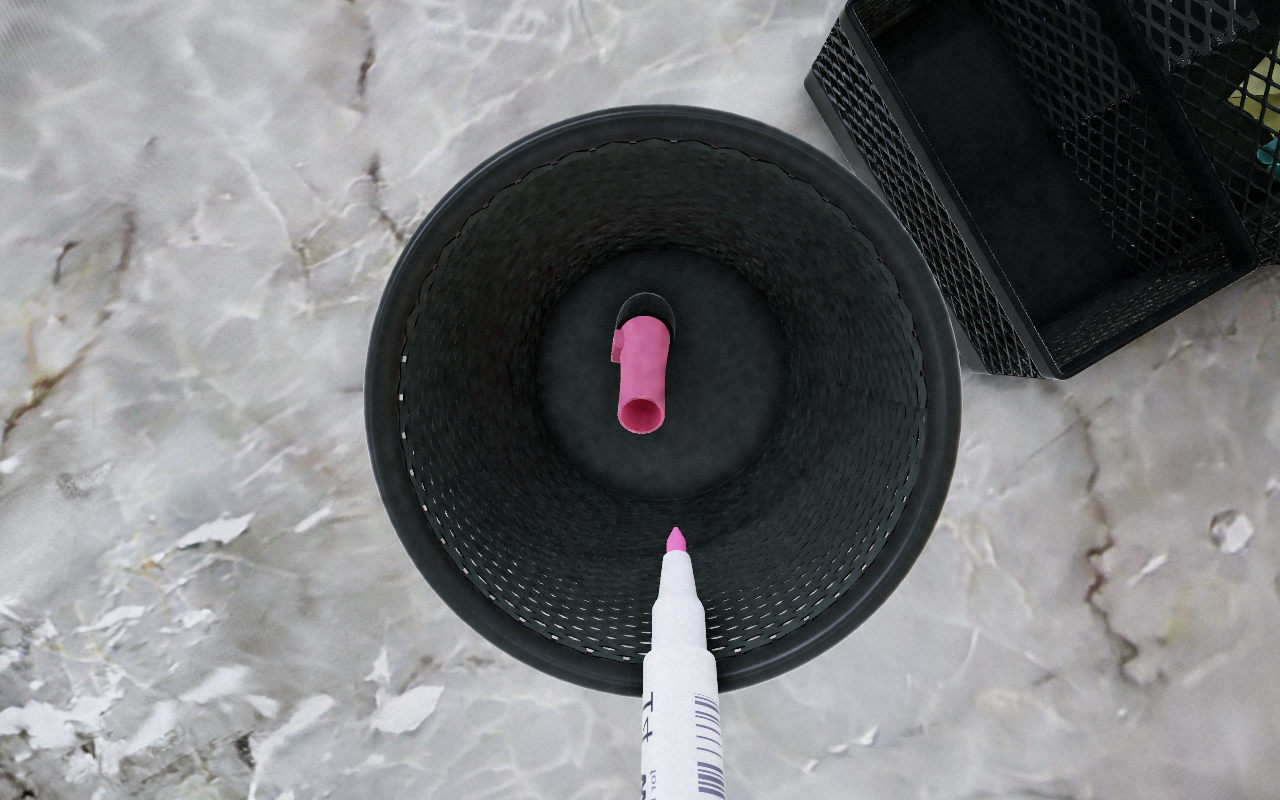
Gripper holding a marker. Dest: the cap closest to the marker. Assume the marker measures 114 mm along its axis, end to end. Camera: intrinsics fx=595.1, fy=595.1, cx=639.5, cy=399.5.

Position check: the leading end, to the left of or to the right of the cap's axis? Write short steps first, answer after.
Leading end at [675, 528], cap at [641, 415]
Gap along the axis ≈ 34.2 mm
Pushed straight in, it lands at [672, 415]
Its miss has a component of 31.1 px right
Scale that way ≈ 4.39 px/mm
Offset = 31.1 / 4.39 = 7.1 mm
Final answer: right

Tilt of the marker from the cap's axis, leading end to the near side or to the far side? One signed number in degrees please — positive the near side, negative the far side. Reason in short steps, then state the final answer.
Leading end at [675, 528]
30 mm back along its center line: [680, 701]
If it were straight, that would be at [681, 689]
The difference has a component of 13.0 px to the far side
At about 3.8 px/mm, that's 13.0 / 3.8 = 3.4 mm
Its rear end leans asin(3.4 / 30) = 7° that way, so its leading end points to the near side
Final answer: +7

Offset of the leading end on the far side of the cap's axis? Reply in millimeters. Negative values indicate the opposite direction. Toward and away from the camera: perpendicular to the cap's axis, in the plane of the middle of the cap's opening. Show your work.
Leading end at [675, 528], cap at [641, 415]
Gap along the axis ≈ 34.2 mm
Pushed straight in, it lands at [672, 415]
Its miss has a component of 0.3 px to the near side
Scale that way ≈ 3.53 px/mm
Offset = 0.3 / 3.53 = 0.1 mm
Final answer: -0.1

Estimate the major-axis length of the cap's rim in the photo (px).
41 px

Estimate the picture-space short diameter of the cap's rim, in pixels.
33 px

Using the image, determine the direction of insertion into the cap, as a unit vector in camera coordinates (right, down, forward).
[0.03, -0.57, 0.82]

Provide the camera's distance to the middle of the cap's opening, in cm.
13.6 cm

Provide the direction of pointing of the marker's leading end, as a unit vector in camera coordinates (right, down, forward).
[0.02, -0.66, 0.75]
